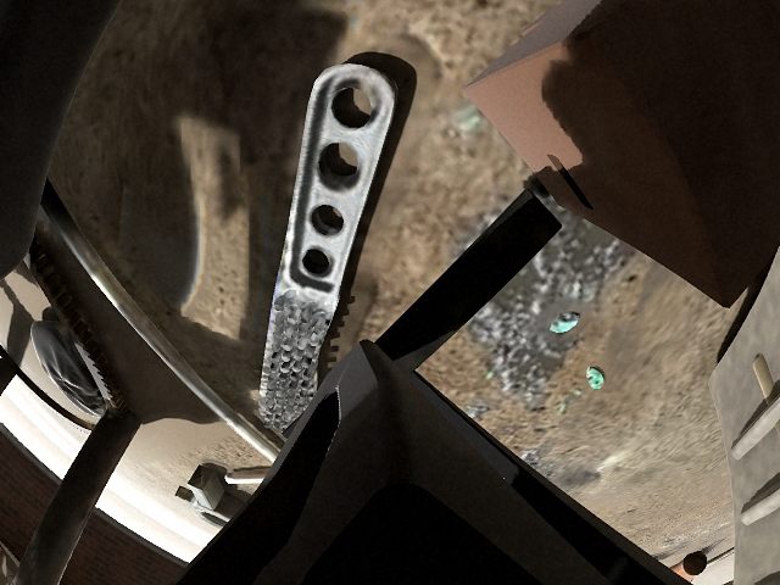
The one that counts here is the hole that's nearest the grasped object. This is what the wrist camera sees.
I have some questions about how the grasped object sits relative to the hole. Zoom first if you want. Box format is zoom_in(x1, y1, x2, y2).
zoom_in(370, 100, 630, 360)
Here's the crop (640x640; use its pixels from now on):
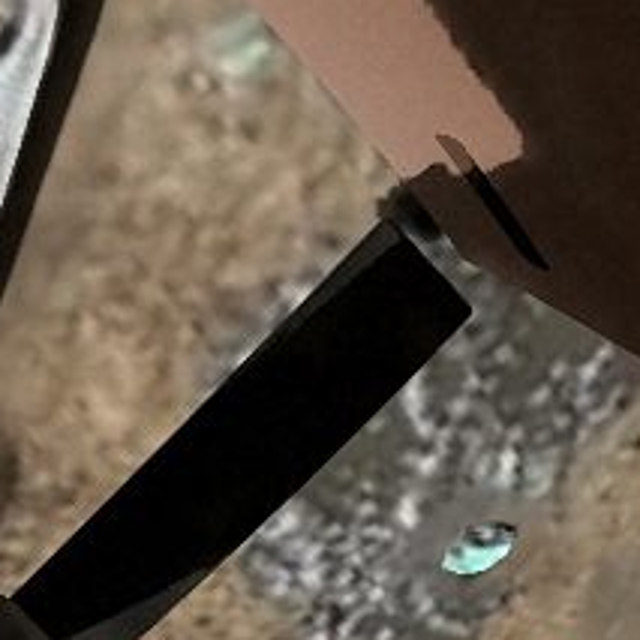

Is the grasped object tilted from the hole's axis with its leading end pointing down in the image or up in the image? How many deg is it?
up, 3°

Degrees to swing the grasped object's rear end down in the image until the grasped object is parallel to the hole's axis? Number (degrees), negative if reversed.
-3

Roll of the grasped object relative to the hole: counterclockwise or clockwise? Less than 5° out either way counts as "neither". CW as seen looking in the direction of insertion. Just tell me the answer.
counterclockwise

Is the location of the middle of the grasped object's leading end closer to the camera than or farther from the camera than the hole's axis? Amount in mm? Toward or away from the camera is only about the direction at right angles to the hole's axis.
0.0 mm
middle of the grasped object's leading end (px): [431, 263]
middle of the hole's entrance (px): [494, 202]
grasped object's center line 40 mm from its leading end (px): [97, 596]
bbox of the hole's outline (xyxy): [431, 132, 553, 274]
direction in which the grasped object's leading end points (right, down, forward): [0.66, -0.69, -0.29]
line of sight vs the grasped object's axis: 80°
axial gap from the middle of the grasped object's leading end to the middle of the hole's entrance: 7.6 mm
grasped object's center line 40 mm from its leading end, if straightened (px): [80, 576]
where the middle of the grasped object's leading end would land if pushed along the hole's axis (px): [495, 203]
